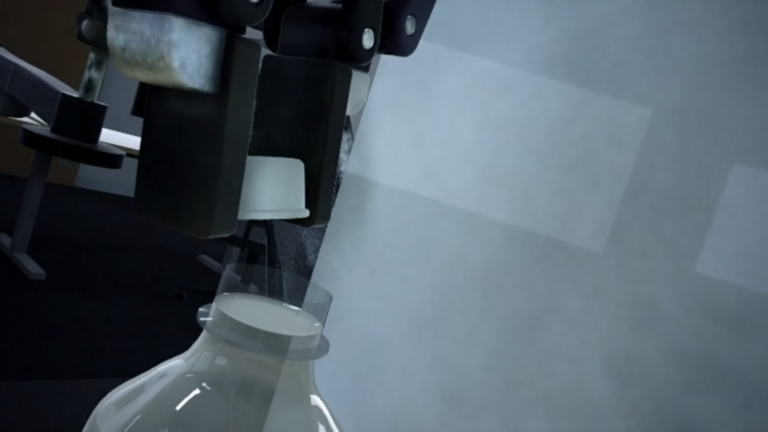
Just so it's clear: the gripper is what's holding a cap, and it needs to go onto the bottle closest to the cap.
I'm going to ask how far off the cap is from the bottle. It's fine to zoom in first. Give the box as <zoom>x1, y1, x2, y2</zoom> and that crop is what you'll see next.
<zoom>30, 22, 440, 432</zoom>
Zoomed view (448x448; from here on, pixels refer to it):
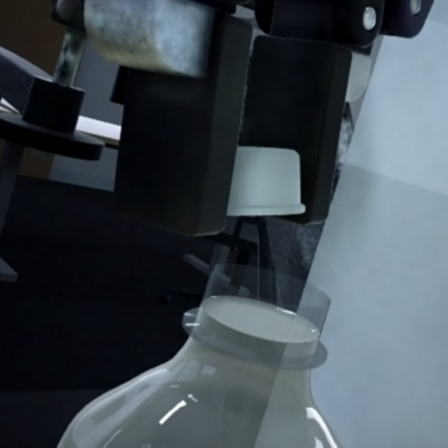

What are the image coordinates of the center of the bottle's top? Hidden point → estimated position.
[261, 317]

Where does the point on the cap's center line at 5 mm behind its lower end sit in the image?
[231, 186]

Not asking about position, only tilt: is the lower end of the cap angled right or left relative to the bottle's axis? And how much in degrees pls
Right, 16 deg

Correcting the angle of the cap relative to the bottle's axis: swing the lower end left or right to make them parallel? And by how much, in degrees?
Left, 16 deg

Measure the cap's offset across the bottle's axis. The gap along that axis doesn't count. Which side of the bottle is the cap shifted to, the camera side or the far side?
The camera side, 3.4 mm.

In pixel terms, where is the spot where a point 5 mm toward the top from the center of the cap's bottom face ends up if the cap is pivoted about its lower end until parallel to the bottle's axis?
[238, 187]

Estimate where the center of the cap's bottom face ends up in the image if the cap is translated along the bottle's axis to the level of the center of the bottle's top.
[202, 307]

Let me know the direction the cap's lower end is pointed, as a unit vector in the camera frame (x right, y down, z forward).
[-0.01, 1.00, 0.05]

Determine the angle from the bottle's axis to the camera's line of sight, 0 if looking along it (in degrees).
74 deg

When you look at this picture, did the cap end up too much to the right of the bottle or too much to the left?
left

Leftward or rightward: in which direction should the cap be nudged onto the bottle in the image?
Rightward

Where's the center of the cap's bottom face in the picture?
[231, 211]

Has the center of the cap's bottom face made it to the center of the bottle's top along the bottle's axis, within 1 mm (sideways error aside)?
No

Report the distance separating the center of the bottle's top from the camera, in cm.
14.5 cm

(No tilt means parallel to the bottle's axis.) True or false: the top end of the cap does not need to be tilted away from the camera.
True
